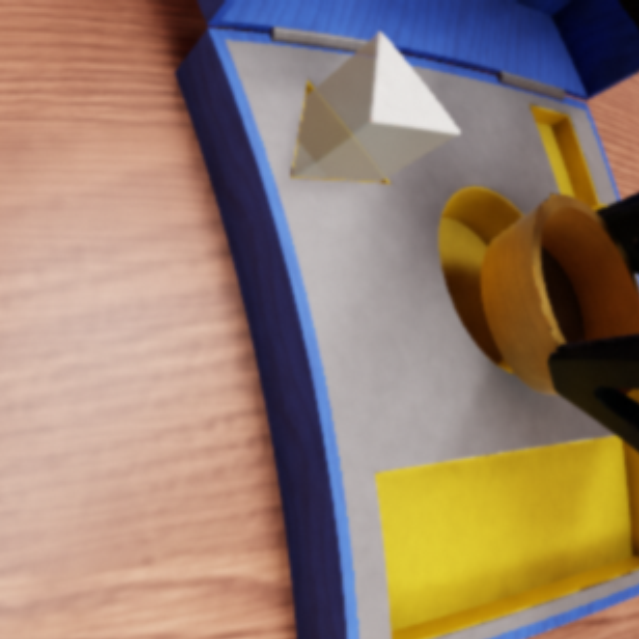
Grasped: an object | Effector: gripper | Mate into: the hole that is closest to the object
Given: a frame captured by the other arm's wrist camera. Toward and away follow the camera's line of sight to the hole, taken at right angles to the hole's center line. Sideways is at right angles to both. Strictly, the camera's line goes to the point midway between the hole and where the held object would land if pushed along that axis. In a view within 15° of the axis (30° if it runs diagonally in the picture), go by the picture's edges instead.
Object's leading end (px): [533, 312]
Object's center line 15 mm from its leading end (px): [568, 301]
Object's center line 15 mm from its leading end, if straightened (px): [568, 302]
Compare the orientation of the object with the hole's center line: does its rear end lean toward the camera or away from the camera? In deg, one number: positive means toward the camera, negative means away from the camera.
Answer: +0.9
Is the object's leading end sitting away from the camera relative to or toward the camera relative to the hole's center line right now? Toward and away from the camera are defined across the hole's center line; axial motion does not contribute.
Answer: Away
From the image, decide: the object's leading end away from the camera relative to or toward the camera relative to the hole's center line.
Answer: Away
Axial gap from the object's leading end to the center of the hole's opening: 3 mm
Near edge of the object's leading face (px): [488, 327]
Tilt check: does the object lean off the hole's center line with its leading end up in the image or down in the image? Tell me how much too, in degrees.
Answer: 1.1° down
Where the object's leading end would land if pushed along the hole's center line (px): [527, 314]
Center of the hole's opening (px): [506, 279]
